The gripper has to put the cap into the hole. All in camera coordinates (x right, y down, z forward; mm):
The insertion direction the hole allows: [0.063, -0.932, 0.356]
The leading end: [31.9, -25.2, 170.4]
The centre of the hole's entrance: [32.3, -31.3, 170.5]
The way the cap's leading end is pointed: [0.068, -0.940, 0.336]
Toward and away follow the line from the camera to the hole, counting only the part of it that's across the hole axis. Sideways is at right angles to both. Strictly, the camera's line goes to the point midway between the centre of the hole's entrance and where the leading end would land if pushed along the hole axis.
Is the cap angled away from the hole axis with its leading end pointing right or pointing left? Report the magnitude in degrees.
0 degrees
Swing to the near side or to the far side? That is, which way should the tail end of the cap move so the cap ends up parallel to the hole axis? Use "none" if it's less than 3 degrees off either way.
none
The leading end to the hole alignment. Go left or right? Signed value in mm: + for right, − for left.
0
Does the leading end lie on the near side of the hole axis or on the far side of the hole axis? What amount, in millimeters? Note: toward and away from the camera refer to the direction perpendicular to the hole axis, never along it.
Far side, 2 mm
